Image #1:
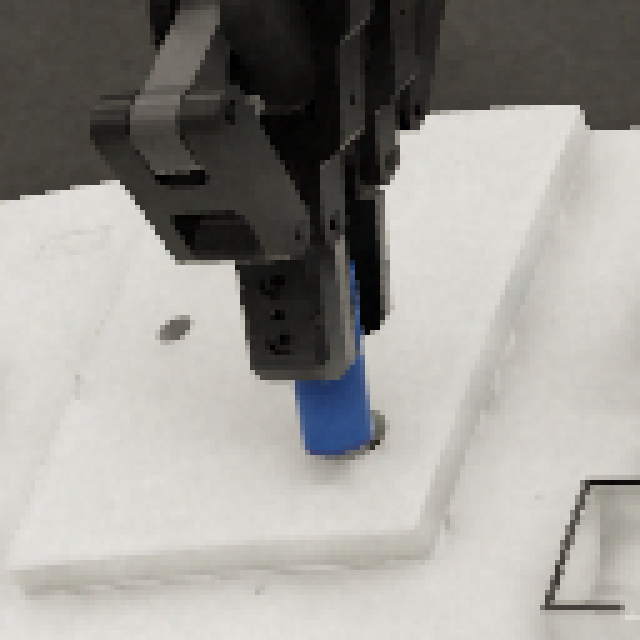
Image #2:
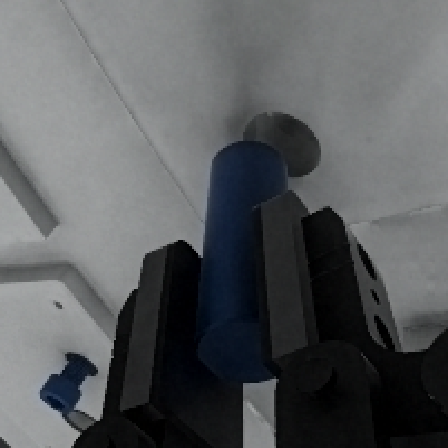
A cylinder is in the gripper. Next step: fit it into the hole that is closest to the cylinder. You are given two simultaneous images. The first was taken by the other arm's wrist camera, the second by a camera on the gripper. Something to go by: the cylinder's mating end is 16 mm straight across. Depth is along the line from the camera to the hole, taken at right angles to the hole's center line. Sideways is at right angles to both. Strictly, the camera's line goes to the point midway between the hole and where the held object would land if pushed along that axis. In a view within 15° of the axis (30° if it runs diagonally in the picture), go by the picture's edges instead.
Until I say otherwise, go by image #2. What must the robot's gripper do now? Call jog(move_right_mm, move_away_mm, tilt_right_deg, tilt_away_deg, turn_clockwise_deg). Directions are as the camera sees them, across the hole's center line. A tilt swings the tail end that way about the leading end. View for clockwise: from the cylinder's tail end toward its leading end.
jog(3.3, -5.4, -17, 13, 0)
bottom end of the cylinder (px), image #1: (338, 441)
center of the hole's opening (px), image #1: (351, 435)
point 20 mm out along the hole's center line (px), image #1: (324, 388)
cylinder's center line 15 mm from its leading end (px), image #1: (331, 391)
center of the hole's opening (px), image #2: (281, 146)
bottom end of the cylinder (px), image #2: (248, 171)
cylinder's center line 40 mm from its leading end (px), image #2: (247, 309)
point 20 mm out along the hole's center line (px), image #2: (247, 207)
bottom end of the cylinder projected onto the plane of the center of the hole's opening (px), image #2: (258, 154)
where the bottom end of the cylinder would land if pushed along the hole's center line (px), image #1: (346, 454)
